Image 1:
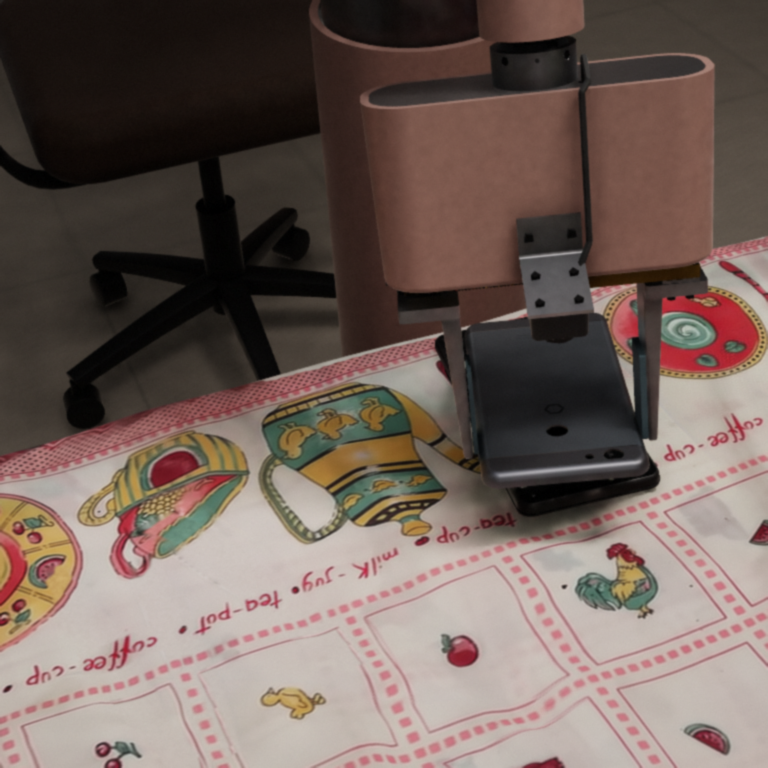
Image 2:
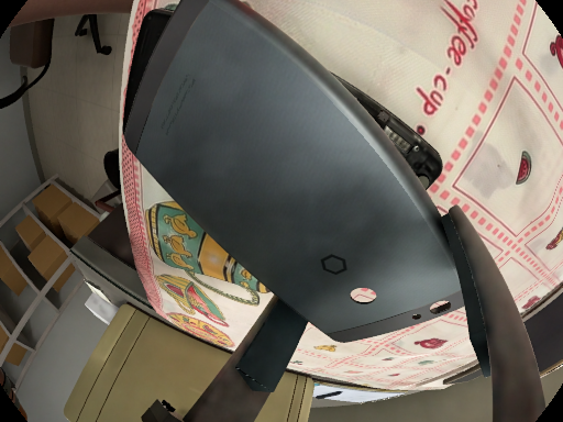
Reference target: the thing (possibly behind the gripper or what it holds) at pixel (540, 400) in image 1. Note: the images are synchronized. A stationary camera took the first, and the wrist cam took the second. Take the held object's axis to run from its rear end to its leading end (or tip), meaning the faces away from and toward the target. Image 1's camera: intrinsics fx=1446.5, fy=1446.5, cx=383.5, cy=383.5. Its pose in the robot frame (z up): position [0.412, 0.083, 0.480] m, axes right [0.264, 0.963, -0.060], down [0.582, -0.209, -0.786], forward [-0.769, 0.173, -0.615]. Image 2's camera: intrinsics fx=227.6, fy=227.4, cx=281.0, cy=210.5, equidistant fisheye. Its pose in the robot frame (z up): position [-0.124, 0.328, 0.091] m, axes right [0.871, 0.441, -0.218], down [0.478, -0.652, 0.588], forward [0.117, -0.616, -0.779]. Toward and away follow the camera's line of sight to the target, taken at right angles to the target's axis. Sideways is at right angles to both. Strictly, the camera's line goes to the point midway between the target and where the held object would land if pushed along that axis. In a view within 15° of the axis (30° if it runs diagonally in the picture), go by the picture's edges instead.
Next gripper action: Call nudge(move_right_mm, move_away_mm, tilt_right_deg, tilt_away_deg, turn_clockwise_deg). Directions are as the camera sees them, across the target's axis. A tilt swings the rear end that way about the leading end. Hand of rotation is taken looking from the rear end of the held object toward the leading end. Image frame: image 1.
nudge(-4.6, 25.7, 3, -8, -14)
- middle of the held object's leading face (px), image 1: (549, 397)
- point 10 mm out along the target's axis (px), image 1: (540, 385)
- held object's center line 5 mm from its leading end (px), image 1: (548, 388)
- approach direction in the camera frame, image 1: [0.06, 0.79, 0.62]
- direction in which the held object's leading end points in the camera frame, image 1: [0.10, 0.86, 0.50]
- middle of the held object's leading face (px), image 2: (294, 208)
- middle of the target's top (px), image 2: (254, 137)
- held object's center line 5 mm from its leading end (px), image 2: (289, 216)
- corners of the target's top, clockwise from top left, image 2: (144, 6), (450, 167), (349, 264), (120, 138)
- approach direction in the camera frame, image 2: [0.22, -0.59, 0.78]
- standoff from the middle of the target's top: 23 mm
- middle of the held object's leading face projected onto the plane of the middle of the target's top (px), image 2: (303, 177)
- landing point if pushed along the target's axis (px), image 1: (548, 432)
